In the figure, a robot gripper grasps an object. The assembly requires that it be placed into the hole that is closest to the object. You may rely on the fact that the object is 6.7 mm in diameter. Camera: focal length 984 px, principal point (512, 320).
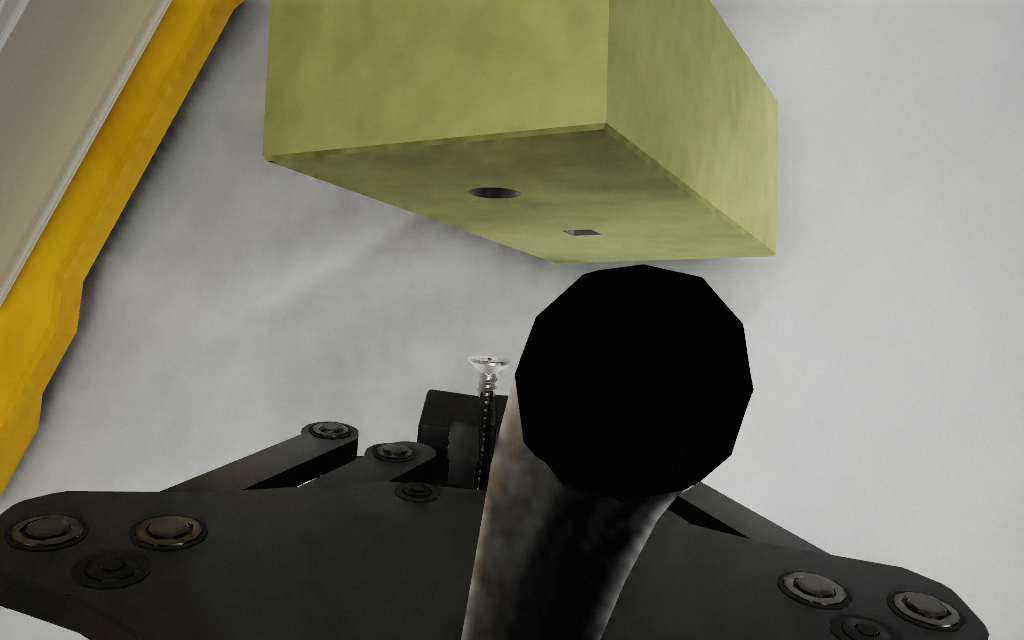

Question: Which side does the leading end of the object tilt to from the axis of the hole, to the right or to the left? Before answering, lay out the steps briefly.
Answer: Leading end at (489, 359)
10 mm back along its center line: (483, 421)
If it were straight, that would be at (487, 422)
The difference has a component of 4.1 px to the left
At about 6.34 px/mm, that's 4.1 / 6.34 = 0.6 mm
Its rear end leans asin(0.6 / 10) = 3° that way, so its leading end points to the right
Final answer: Right

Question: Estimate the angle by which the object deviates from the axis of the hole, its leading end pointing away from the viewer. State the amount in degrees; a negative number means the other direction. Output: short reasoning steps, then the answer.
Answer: If it were straight, the object would be seen about 88° from end-on
It's seen about 97° from end-on
Its rear end leans 97 - 88 = 9° away from the viewer, so its leading end points toward the viewer
Final answer: -9

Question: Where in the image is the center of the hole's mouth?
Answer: (494, 193)

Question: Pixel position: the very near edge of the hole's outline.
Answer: (494, 187)

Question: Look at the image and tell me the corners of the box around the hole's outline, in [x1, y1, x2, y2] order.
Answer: [470, 187, 518, 198]

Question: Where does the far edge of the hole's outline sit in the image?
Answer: (494, 198)

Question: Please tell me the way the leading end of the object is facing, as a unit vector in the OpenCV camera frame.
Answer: [0.10, -0.99, -0.09]

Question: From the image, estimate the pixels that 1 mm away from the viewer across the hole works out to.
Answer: 1.3

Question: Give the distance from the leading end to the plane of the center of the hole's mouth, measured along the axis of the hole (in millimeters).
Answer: 27.0 mm

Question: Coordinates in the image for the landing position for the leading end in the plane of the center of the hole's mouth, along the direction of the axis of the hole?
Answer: (495, 190)
